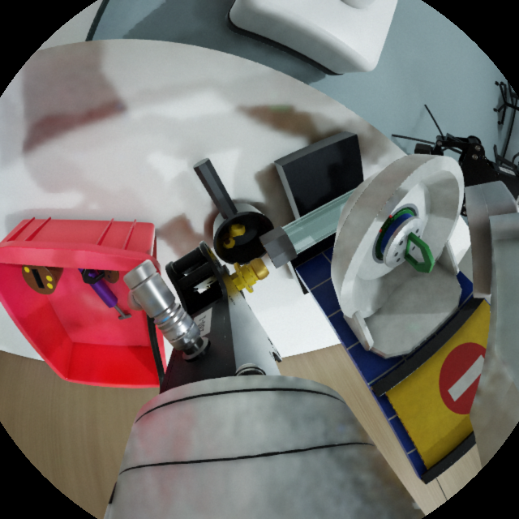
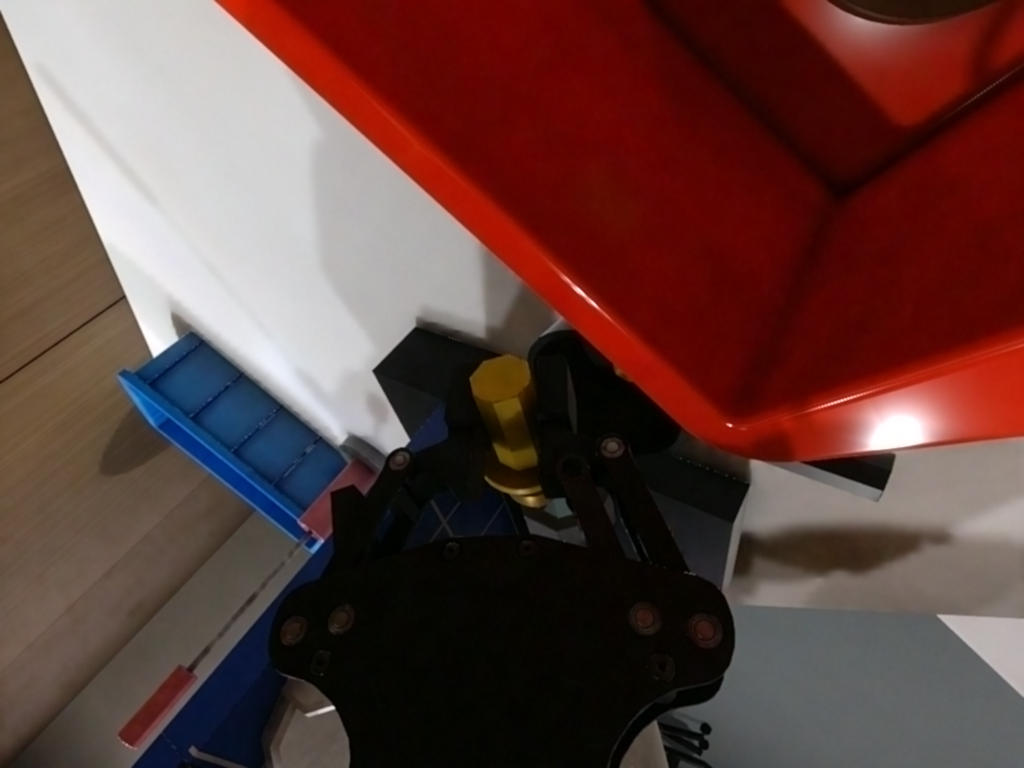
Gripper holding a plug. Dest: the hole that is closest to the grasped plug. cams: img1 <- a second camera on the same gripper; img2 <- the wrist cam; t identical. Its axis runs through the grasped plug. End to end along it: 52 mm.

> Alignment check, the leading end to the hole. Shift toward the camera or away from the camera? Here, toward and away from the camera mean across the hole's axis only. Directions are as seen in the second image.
away
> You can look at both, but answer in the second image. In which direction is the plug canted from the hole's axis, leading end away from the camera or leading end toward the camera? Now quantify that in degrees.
1° away
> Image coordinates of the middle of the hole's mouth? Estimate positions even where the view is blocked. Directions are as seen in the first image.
(267, 253)
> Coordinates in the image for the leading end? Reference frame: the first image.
(265, 265)
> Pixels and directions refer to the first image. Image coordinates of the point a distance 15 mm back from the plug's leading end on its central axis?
(249, 274)
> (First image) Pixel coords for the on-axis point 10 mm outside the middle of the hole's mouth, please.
(256, 259)
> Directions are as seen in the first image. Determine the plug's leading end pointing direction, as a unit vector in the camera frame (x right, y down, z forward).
[0.87, -0.50, -0.02]
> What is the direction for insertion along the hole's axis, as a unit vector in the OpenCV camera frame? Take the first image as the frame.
[0.87, -0.49, -0.03]
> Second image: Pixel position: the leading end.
(537, 486)
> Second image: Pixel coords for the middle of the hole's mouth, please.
(562, 487)
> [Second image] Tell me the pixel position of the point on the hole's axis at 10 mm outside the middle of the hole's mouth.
(558, 470)
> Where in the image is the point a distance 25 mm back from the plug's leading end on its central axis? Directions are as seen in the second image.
(521, 440)
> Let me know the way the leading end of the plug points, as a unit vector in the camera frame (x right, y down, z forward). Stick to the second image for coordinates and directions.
[0.21, 0.65, 0.73]
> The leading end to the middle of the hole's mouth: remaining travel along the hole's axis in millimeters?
6.4 mm
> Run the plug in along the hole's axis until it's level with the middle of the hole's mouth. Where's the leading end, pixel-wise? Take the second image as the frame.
(540, 497)
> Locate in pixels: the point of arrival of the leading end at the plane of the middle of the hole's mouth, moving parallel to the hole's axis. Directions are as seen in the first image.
(272, 261)
